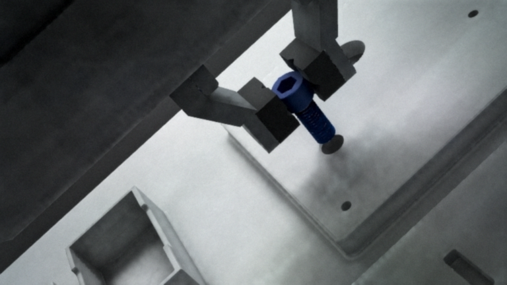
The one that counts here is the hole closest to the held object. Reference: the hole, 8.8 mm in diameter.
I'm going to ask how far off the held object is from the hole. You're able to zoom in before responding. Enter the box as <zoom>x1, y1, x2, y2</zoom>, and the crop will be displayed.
<zoom>280, 70, 400, 190</zoom>
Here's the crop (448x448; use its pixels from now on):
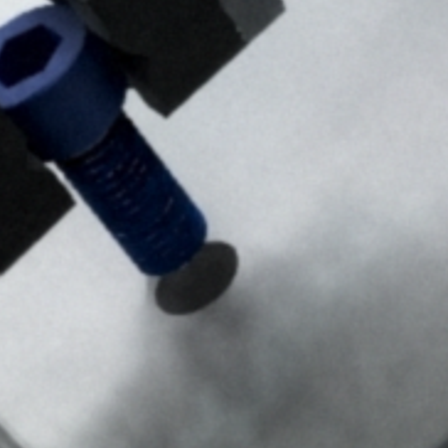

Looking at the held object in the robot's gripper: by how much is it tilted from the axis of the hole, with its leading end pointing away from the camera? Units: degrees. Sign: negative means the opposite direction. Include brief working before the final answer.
Leading end at [172, 244]
20 mm back along its center line: [70, 113]
If it were straight, that would be at [64, 106]
The difference has a component of 8.7 px toward the camera
At about 5.76 px/mm, that's 8.7 / 5.76 = 1.5 mm
Its upper end leans asin(1.5 / 20) = 4° that way, so its leading end points away from the camera
Answer: +4

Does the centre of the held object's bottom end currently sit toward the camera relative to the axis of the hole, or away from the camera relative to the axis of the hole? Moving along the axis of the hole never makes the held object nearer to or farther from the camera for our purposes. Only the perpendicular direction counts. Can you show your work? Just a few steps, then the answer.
Leading end at [172, 244], hole at [196, 277]
Gap along the axis ≈ 2.2 mm
Pushed straight in, it lands at [184, 259]
Its miss has a component of 21.2 px away from the camera
Scale that way ≈ 6.18 px/mm
Offset = 21.2 / 6.18 = 3.4 mm
Answer: Away
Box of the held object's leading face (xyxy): [136, 211, 210, 278]
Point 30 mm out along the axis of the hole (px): [29, 65]
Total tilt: 4°
